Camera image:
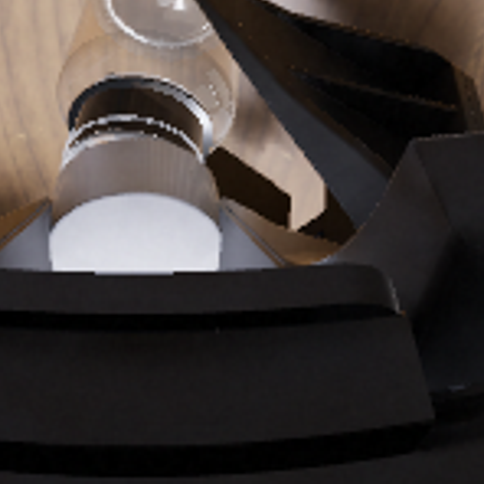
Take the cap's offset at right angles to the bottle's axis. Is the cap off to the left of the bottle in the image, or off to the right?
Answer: It's off to the right.
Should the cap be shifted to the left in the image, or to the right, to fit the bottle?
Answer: It should be shifted to the left.
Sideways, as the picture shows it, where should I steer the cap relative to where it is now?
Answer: Further left
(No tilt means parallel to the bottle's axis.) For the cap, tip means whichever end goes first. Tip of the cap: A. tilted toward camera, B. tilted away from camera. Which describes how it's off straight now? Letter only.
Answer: B
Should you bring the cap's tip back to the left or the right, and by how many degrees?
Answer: The right, 7.0°
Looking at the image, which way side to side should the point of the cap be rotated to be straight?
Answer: Right
